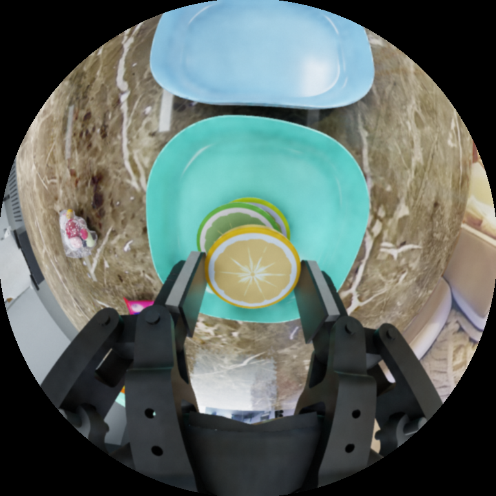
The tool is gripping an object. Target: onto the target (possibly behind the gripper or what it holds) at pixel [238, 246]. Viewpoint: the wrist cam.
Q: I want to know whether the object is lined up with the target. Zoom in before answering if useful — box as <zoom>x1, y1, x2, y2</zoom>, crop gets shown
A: <zoom>150, 170, 330, 350</zoom>
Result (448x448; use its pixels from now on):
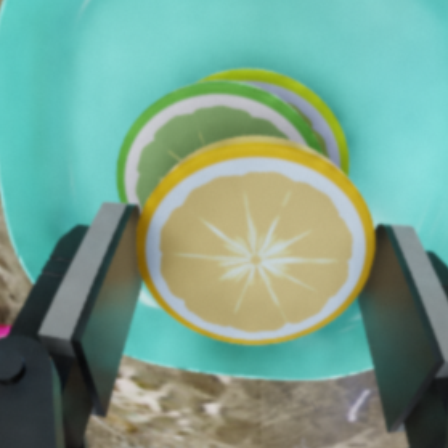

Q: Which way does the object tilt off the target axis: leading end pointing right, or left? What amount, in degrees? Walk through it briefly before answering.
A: Leading end at (255, 239)
10 mm back along its center line: (256, 265)
If it were straight, that would be at (255, 266)
The difference has a component of 0.9 px right
At about 4.96 px/mm, that's 0.9 / 4.96 = 0.2 mm
Its tail end leans asin(0.2 / 10) = 1° that way, so its leading end points left
Answer: left, 1 degree

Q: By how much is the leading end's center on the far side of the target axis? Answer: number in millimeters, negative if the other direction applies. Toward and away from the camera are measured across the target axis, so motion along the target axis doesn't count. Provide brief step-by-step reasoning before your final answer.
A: Leading end at (255, 239), target at (219, 190)
Gap along the axis ≈ 9.2 mm
Pushed straight on, it lands at (255, 218)
Its miss has a component of 25.3 px away from the camera
Scale that way ≈ 3.73 px/mm
Offset = 25.3 / 3.73 = 6.8 mm
Answer: 6.8

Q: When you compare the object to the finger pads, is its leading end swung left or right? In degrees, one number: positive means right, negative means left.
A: -1

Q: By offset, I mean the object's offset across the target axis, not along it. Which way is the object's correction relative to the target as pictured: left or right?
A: Left

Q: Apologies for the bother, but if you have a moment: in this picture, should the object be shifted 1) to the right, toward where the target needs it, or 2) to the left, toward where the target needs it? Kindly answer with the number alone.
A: 2
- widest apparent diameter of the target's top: 213 px
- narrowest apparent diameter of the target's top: 189 px
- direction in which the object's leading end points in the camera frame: [0.00, -0.44, 0.90]
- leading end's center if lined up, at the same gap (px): (216, 209)
